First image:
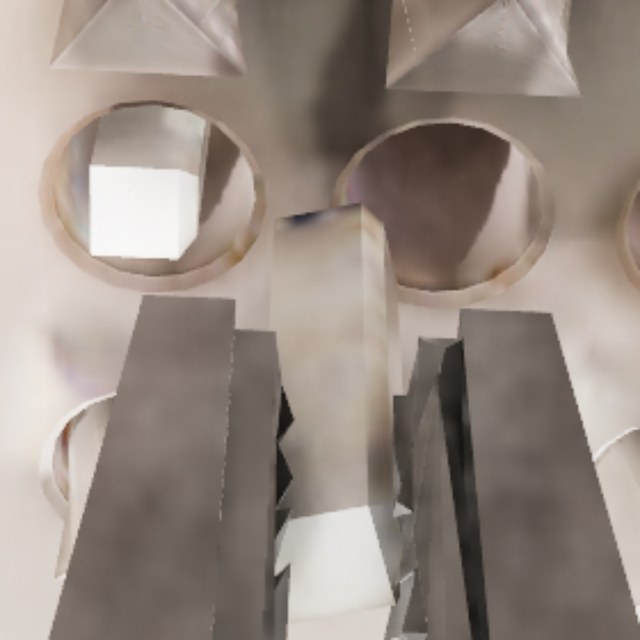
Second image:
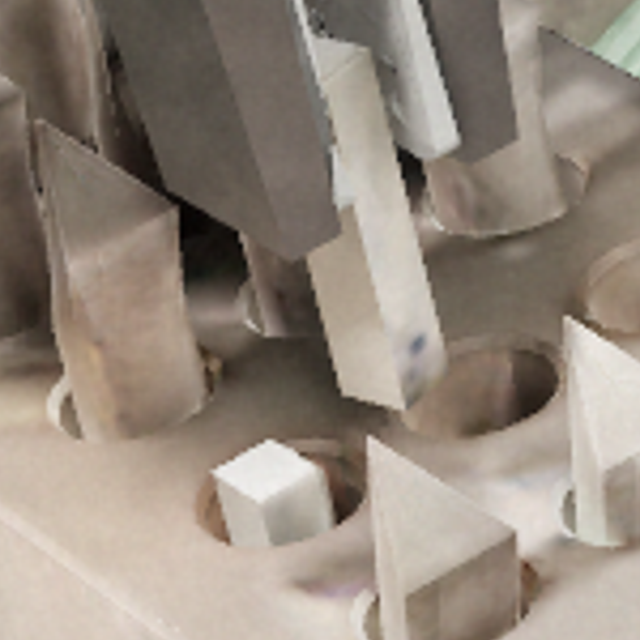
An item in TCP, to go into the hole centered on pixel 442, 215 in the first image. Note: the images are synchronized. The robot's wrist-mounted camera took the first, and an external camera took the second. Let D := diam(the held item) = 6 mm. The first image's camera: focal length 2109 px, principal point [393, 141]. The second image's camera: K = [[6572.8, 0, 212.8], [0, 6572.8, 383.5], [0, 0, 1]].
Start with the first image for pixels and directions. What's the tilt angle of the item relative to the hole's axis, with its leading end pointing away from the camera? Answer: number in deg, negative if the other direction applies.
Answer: 1.3
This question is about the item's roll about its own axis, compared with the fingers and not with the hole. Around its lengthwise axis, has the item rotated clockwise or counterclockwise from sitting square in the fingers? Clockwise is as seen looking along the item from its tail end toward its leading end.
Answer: counterclockwise
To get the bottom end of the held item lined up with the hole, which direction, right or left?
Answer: right
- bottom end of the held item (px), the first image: [337, 253]
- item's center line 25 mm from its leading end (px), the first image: [339, 540]
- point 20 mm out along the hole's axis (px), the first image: [456, 429]
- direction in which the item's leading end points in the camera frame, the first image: [-0.02, -0.49, 0.87]
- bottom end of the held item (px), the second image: [400, 380]
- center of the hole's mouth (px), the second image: [477, 385]
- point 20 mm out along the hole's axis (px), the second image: [419, 149]
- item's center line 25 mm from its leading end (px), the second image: [323, 76]
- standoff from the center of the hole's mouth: 4 mm
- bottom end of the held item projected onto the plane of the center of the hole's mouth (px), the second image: [411, 426]
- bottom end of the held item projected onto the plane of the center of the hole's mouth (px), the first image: [338, 216]
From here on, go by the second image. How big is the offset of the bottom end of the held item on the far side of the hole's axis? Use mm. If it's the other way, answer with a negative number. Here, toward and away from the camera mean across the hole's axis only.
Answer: -3
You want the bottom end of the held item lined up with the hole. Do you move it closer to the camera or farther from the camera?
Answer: farther
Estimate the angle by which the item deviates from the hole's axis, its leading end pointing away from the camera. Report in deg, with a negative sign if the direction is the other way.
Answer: -1.4
